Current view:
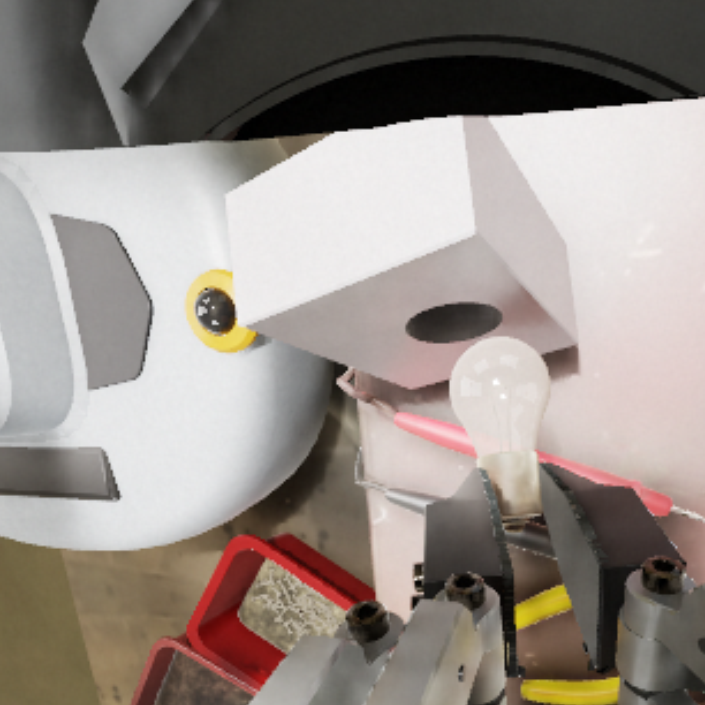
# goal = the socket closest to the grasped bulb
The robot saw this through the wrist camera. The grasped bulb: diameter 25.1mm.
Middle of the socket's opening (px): (454, 324)

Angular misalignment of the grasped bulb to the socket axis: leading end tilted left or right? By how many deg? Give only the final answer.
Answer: 1 degree right
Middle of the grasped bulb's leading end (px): (494, 340)
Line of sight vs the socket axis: 68 degrees
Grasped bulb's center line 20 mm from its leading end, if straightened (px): (504, 418)

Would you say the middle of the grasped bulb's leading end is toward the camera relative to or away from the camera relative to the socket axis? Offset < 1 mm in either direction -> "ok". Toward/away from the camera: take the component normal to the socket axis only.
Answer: Toward

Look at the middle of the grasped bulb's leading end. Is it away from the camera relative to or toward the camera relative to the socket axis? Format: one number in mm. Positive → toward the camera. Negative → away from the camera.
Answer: 5.1

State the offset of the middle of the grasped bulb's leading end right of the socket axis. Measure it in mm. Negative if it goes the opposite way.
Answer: 9.8

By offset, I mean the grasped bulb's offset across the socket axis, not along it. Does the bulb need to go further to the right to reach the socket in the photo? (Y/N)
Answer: N
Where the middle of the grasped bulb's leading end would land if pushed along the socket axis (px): (490, 311)
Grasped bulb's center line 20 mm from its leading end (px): (502, 418)
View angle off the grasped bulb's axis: 70 degrees

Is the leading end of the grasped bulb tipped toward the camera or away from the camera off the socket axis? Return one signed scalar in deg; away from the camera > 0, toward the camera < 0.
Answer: 0

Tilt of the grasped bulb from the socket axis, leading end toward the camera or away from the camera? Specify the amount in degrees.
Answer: 0 degrees
